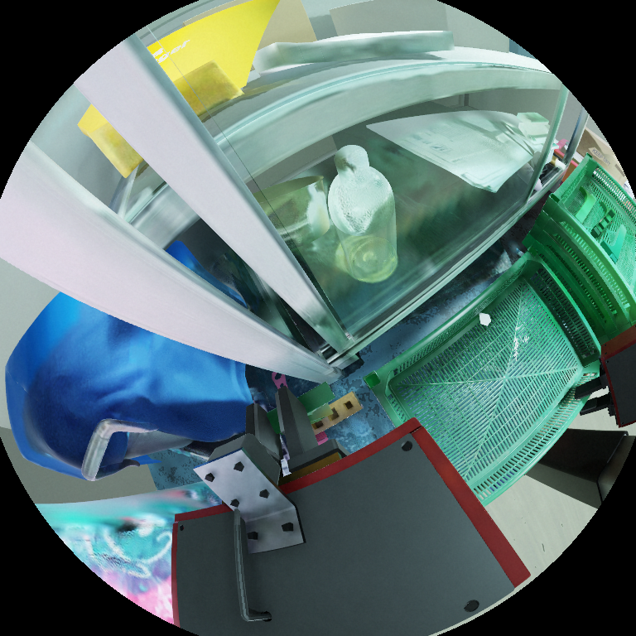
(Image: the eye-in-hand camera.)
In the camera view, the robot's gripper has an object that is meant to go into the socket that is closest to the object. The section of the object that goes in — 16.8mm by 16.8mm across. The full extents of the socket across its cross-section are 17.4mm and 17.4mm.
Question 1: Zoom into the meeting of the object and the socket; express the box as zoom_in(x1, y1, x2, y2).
zoom_in(280, 360, 380, 460)
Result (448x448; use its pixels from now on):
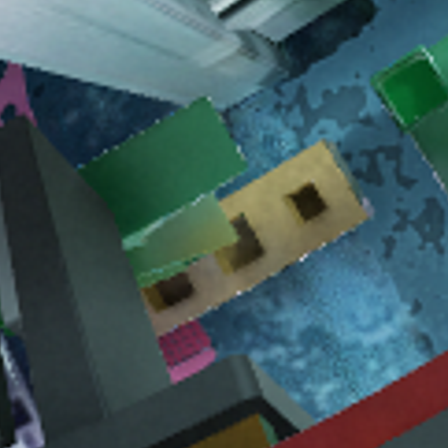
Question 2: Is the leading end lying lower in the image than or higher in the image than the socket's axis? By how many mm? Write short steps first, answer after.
Leading end at (204, 226), socket at (234, 244)
Gap along the axis ≈ 23.1 mm
Pushed straight in, it lands at (220, 223)
Its miss has a component of 21.6 px up in the image
Scale that way ≈ 2.72 px/mm
Offset = 21.6 / 2.72 = 7.9 mm
=> Higher, 7.9 mm
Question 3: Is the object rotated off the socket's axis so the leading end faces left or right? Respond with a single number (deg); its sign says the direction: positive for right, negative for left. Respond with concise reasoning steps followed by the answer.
Leading end at (204, 226)
50 mm back along its center line: (176, 232)
If it were straight, that would be at (162, 233)
The difference has a component of 13.8 px right
At about 3.26 px/mm, that's 13.8 / 3.26 = 4.2 mm
Its tail end leans asin(4.2 / 50) = 5° that way, so its leading end points left
=> -5
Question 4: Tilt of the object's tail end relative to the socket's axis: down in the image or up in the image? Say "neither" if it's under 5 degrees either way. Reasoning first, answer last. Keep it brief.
Leading end at (204, 226)
50 mm back along its center line: (176, 232)
If it were straight, that would be at (162, 233)
The difference has a component of 1.7 px up in the image
At about 3.33 px/mm, that's 1.7 / 3.33 = 0.5 mm
Its tail end leans asin(0.5 / 50) = 1° that way, so its leading end points down in the image
=> neither
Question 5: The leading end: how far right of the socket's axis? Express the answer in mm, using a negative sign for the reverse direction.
-4.9
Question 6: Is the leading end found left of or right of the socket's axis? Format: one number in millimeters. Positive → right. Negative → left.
-4.9
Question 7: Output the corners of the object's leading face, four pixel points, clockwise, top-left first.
(171, 217), (213, 193), (238, 235), (195, 259)
